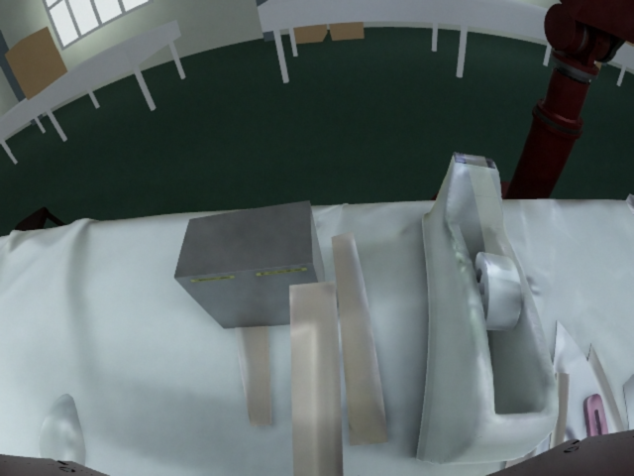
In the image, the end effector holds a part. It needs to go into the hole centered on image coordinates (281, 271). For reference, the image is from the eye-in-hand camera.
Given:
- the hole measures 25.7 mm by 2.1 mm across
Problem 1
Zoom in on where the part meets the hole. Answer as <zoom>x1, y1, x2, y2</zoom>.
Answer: <zoom>190, 190, 430, 430</zoom>
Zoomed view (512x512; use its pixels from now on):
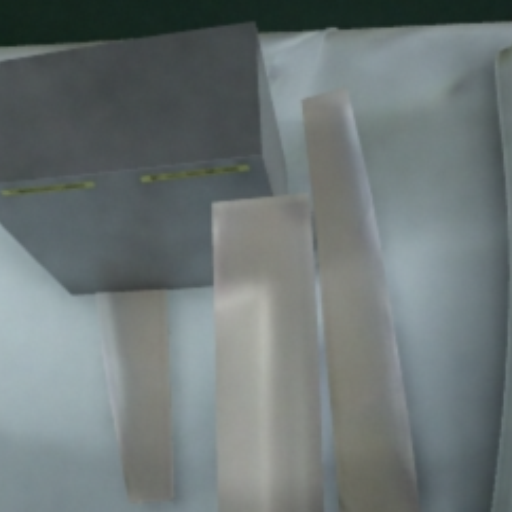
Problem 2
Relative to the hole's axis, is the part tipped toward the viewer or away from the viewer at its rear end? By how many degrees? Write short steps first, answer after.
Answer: Leading end at (260, 196)
50 mm back along its center line: (270, 394)
If it were straight, that would be at (270, 390)
The difference has a component of 5.8 px away from the viewer
At about 1.03 px/mm, that's 5.8 / 1.03 = 5.6 mm
Its rear end leans asin(5.6 / 50) = 6° that way, so its leading end points toward the viewer
Answer: 6 degrees away
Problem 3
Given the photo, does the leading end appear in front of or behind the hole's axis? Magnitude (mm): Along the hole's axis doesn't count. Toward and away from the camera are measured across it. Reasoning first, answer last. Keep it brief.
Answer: Leading end at (260, 196), hole at (194, 173)
Gap along the axis ≈ 15.8 mm
Pushed straight in, it lands at (257, 145)
Its miss has a component of 27.0 px toward the viewer
Scale that way ≈ 2.02 px/mm
Offset = 27.0 / 2.02 = 13.4 mm
Answer: 13.4 mm in front
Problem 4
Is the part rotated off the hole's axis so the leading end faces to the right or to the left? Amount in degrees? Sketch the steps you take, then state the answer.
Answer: Leading end at (260, 196)
50 mm back along its center line: (270, 394)
If it were straight, that would be at (270, 390)
The difference has a component of 1.2 px to the right
At about 4.5 px/mm, that's 1.2 / 4.5 = 0.3 mm
Its rear end leans asin(0.3 / 50) = 0° that way
Answer: 0 degrees
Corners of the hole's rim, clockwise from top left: (149, 176), (237, 166), (239, 170), (152, 180)
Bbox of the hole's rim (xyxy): [149, 166, 239, 180]
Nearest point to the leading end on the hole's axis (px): (193, 222)
